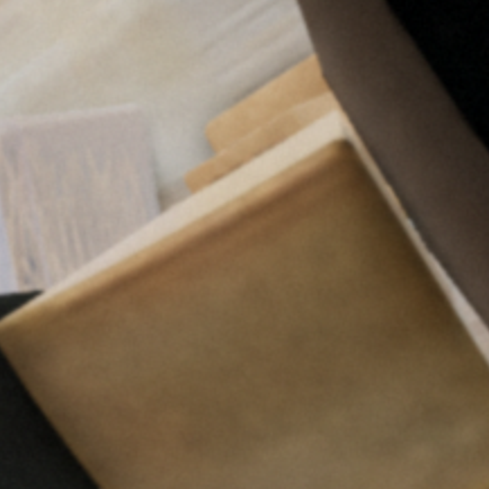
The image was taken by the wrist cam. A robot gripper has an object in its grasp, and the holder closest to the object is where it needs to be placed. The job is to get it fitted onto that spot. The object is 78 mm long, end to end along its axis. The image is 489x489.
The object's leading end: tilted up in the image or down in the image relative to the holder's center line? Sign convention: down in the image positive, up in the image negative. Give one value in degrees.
5
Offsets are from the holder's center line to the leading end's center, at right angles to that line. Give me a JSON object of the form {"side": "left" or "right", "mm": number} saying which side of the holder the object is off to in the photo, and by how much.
{"side": "right", "mm": 9.1}
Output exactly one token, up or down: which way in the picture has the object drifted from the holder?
down
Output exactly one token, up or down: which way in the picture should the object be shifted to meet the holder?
up
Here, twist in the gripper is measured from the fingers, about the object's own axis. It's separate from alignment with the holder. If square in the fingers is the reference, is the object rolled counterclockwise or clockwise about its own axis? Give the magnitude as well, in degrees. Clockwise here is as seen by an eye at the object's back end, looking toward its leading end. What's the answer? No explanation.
0°
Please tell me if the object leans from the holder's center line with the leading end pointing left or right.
Left
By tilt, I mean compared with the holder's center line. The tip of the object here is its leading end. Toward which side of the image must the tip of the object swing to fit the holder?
Right
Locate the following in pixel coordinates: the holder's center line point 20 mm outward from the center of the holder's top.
[240, 227]
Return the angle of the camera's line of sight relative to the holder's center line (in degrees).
22°
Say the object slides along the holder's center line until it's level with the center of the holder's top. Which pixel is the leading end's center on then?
[310, 237]
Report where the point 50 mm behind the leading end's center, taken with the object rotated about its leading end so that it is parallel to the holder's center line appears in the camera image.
[220, 348]
